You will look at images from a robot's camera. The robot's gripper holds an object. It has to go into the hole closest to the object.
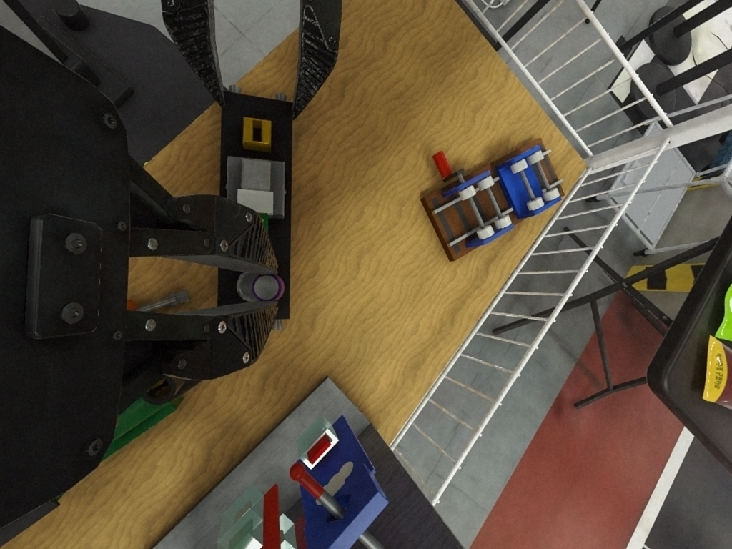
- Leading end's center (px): (270, 287)
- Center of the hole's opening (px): (254, 285)
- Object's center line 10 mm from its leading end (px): (266, 287)
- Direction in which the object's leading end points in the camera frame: [-0.04, 0.05, 1.00]

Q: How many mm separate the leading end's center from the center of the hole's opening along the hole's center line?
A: Can't tell exactly from nearly end-on: about 0 to 23 mm. A side view would settle it.
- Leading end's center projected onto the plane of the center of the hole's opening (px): (270, 287)

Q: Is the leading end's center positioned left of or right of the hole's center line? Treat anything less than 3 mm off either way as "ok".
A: Right
